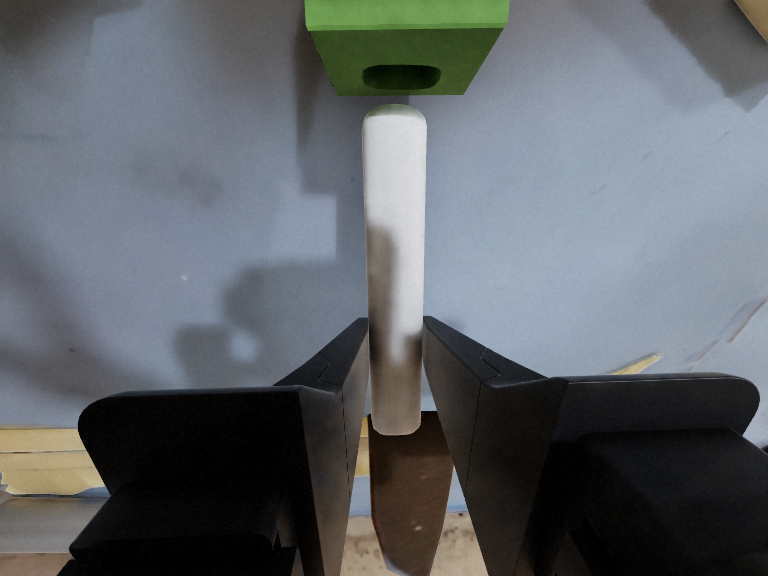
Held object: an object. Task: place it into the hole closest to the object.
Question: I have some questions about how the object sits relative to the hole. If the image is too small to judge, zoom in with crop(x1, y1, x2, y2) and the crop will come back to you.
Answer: crop(220, 0, 590, 370)
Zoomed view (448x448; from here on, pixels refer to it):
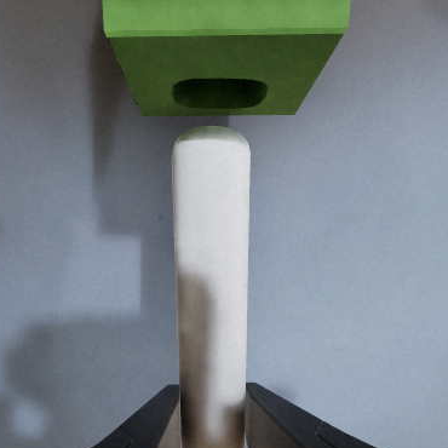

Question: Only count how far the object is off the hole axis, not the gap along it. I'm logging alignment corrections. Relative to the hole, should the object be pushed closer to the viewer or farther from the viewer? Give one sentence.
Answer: It should be pushed closer to the viewer.

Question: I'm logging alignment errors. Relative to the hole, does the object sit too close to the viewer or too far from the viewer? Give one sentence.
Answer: It sits too far from the viewer.

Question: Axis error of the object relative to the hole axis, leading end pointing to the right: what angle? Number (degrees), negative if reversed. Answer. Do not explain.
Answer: -1

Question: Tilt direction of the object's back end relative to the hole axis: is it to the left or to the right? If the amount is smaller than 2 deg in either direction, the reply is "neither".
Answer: neither

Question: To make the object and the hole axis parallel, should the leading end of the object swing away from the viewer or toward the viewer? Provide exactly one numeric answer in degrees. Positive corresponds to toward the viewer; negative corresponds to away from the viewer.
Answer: -1

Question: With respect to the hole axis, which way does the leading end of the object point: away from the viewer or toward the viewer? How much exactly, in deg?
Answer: toward, 1 deg
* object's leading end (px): (210, 127)
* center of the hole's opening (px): (219, 94)
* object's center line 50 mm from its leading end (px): (211, 323)
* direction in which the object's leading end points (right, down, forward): [-0.01, -0.97, -0.26]
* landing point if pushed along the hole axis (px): (210, 115)
